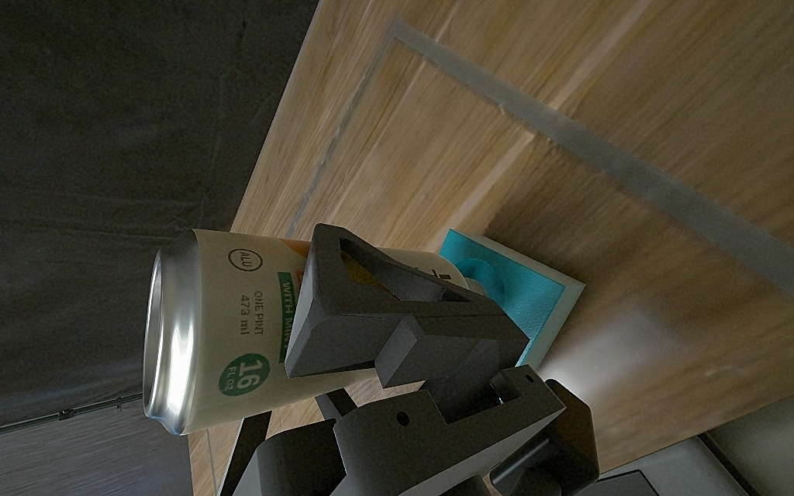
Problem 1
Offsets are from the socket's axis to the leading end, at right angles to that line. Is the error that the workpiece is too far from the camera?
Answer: Yes
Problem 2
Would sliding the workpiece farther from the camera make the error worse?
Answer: Yes
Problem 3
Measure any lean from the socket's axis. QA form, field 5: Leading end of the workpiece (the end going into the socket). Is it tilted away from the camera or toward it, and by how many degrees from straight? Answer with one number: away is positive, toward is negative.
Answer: -2.9°
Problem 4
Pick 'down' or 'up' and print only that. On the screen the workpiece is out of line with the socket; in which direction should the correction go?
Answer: up
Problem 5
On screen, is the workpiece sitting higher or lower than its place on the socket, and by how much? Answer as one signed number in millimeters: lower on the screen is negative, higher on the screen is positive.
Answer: -6.0 mm
